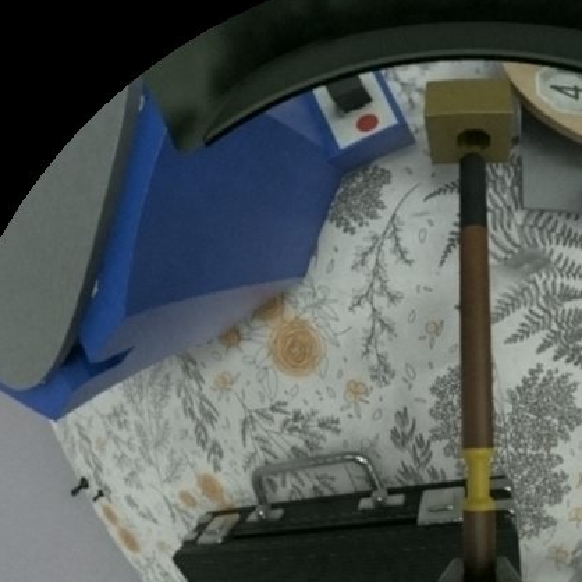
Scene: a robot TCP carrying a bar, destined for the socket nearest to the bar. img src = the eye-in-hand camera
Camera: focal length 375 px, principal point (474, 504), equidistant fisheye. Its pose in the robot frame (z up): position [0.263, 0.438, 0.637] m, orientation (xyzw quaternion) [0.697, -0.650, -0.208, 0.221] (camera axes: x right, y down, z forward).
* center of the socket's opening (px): (473, 140)
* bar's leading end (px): (472, 158)
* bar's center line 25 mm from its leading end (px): (472, 192)
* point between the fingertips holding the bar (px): (479, 551)
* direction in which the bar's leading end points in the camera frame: [-0.02, -1.00, -0.10]
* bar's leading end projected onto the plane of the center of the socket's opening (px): (472, 155)
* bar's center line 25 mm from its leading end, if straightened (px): (473, 192)
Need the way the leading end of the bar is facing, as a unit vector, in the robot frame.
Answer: [0.86, 0.08, -0.50]
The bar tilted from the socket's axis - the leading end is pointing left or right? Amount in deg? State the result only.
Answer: 0°
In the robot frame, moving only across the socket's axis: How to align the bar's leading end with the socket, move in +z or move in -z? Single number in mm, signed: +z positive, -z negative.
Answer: 9.4
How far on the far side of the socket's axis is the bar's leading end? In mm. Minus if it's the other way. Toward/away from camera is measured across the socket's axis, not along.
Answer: 10.8
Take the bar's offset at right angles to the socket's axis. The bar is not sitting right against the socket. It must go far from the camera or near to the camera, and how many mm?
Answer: Near to the camera, by 10.8 mm.
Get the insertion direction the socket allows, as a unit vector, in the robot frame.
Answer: [0.87, 0.08, -0.49]
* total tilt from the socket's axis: 1°
